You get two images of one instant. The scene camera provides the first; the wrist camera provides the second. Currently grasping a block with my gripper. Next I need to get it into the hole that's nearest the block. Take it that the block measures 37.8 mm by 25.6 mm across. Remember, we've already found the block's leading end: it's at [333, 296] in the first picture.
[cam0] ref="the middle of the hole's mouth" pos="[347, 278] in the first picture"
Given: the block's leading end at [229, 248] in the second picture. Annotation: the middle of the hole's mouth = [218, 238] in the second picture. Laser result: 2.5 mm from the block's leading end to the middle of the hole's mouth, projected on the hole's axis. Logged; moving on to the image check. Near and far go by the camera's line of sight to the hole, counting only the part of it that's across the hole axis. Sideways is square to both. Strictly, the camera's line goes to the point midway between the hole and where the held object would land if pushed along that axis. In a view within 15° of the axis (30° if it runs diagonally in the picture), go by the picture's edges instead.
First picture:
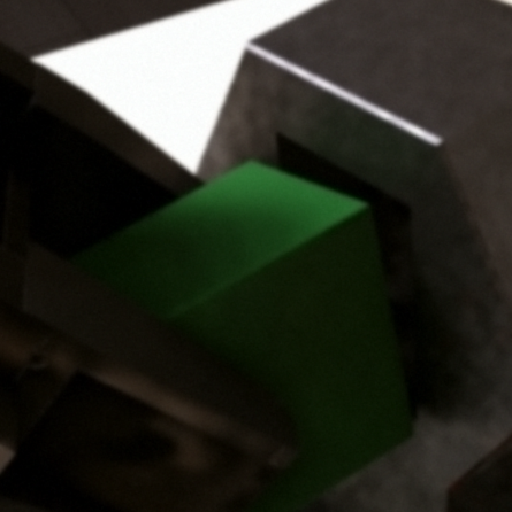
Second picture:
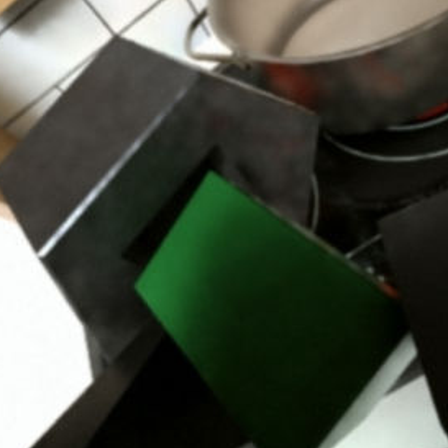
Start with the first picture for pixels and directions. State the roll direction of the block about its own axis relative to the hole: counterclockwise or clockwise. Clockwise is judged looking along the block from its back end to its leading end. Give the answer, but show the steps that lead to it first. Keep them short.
Across its leading end, its midline runs from [308, 179] to [356, 402]
Matched to the hole, that would run from [325, 188] to [340, 392]
So it's rolled about 11° counterclockwise
Final answer: Counterclockwise
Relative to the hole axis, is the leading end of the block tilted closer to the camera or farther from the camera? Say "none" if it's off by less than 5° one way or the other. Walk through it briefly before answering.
Leading end at [333, 296]
10 mm back along its center line: [278, 328]
If it were straight, that would be at [278, 329]
The difference has a component of 0.1 px farther from the camera
At about 3.2 px/mm, that's 0.1 / 3.2 = 0.0 mm
Its back end leans asin(0.0 / 10) = 0° that way
Final answer: none
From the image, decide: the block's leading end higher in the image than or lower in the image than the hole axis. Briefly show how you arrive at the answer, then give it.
Leading end at [333, 296], hole at [347, 278]
Gap along the axis ≈ 2.5 mm
Pushed straight in, it lands at [347, 287]
Its miss has a component of 8.3 px down in the image
Scale that way ≈ 7.08 px/mm
Offset = 8.3 / 7.08 = 1.2 mm
Final answer: Lower
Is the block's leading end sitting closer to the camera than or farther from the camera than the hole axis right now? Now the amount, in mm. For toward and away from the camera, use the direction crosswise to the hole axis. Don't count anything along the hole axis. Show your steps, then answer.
The first picture: leading end at [333, 296], hole at [347, 278]
The second picture: leading end at [229, 248], hole at [218, 238]
Let g be the gap along the axis, d the offset away from the first picture's camera, and s the offset downward in the first picture
s ≈ 1.2 mm
In the first picture it looks 2.9 mm out along the axis: 0.87 g + 0.49 d = 2.9
In the second picture it looks 0.1 mm across the axis (down is positive): 0.65 d - 0.76 s = 0.1
Solving: g = 2.5 mm, d = 1.6 mm
Final answer: Farther, 1.6 mm
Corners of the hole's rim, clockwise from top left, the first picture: [275, 130], [410, 207], [417, 421], [295, 335]
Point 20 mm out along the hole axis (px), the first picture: [236, 345]
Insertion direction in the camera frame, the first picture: [0.83, -0.47, 0.29]
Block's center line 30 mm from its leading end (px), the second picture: [338, 345]
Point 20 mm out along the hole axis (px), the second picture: [284, 295]
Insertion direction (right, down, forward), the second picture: [-0.65, -0.50, 0.57]
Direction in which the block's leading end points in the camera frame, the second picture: [-0.64, -0.51, 0.58]
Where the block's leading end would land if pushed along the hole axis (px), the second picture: [222, 242]
